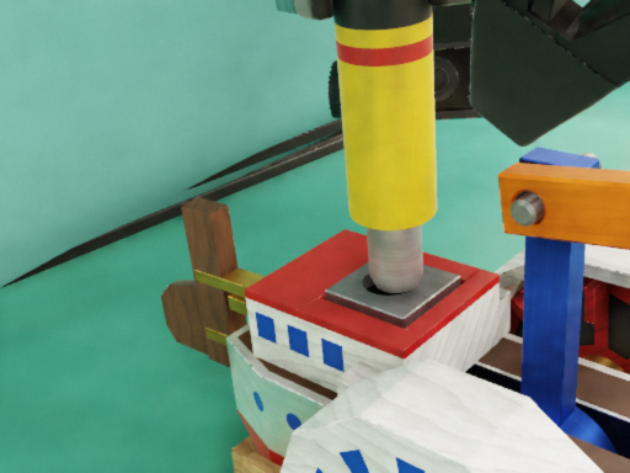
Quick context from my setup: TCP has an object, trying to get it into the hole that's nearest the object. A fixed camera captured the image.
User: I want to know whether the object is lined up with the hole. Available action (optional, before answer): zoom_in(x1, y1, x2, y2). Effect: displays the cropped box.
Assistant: zoom_in(290, 140, 530, 380)
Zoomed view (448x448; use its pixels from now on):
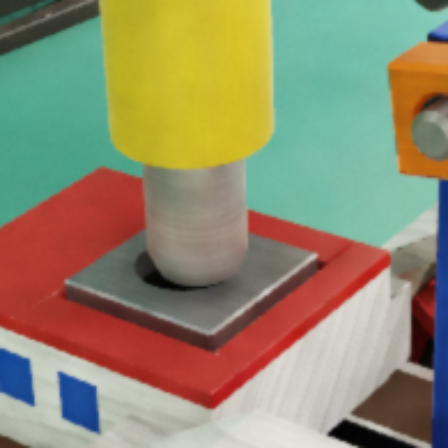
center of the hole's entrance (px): (185, 264)
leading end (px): (198, 264)
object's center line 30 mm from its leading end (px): (188, 70)
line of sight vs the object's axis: 58°
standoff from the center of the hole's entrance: 1 mm
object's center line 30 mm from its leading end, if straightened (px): (188, 66)
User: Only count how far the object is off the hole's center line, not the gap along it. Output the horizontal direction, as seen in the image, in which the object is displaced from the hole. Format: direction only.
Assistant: right
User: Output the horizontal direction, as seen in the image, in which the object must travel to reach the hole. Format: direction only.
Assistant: left
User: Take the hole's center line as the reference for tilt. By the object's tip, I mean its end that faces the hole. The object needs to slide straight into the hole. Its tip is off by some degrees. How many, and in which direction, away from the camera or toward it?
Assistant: 3 degrees, away from the camera.
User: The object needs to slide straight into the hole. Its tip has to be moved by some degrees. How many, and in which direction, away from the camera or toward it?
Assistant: 3 degrees, toward the camera.
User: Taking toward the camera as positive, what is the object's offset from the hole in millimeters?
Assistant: 2 mm
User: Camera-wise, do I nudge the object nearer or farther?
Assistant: farther
